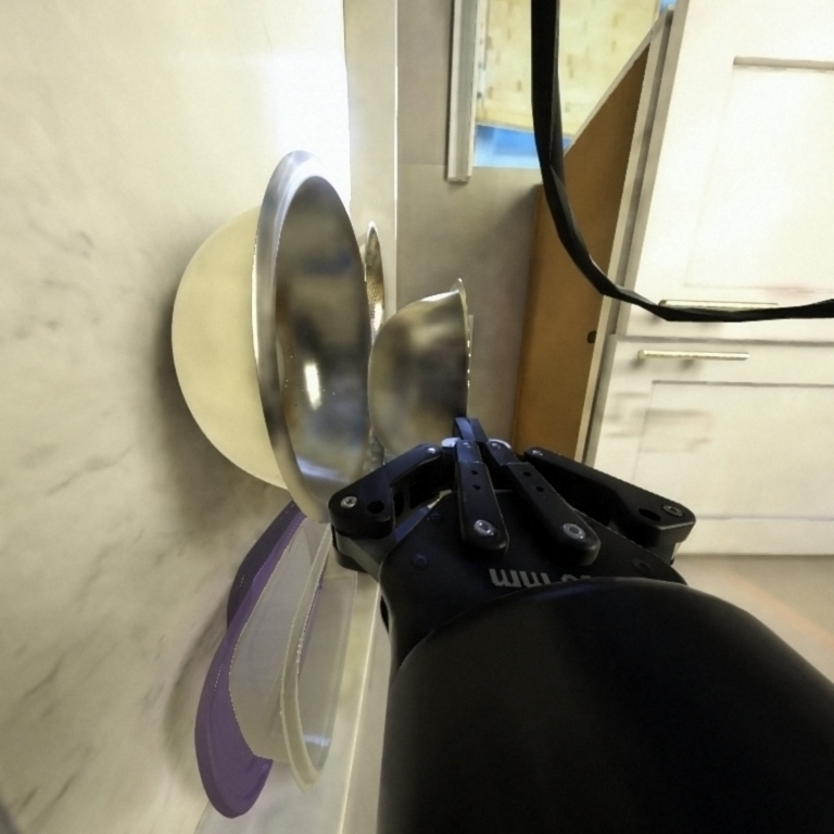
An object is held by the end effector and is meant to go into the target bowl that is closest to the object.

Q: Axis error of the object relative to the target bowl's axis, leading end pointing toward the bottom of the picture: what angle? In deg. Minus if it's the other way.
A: 0
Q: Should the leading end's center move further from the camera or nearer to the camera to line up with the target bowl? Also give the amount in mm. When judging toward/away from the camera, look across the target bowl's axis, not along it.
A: Hard to tell from this view: somewhere between 17 mm nearer and 1 mm nearer. A closer look or another angle would help.
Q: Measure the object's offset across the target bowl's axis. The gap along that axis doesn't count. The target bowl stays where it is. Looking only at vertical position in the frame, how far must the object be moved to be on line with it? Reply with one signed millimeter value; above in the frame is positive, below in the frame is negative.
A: +22 mm
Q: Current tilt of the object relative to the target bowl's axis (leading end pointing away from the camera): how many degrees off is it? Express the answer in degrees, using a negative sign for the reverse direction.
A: 1
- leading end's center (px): (375, 387)
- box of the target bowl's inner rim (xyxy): [263, 191, 365, 499]
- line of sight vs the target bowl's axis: 74°
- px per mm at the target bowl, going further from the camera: 0.3
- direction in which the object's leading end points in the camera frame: [-1.00, -0.02, -0.01]
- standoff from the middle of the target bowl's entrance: 32 mm
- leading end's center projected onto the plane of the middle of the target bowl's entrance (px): (343, 386)
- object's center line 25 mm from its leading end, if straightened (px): (399, 387)
